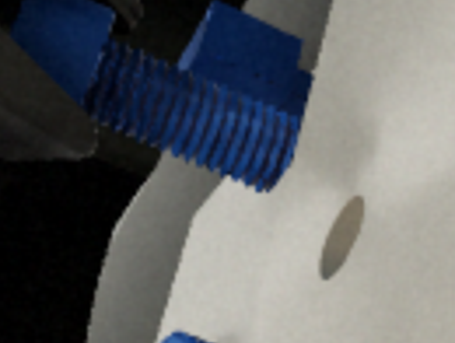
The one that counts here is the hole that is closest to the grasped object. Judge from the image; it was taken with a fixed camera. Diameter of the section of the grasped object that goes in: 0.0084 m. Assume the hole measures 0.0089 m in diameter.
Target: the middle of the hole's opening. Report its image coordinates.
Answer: (340, 237)

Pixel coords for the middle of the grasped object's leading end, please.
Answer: (281, 156)

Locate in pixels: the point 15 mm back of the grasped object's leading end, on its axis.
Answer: (139, 97)

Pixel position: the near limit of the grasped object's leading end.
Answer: (290, 159)

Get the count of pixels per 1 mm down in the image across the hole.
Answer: 10.0

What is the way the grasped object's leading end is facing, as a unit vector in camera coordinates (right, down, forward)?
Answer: [0.92, 0.35, 0.19]

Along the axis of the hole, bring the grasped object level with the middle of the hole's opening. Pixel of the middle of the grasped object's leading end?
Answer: (361, 192)

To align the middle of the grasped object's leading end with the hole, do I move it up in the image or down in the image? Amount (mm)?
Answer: 5.0 mm down

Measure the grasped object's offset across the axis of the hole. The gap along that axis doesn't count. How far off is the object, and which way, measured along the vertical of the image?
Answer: 5.0 mm toward the top
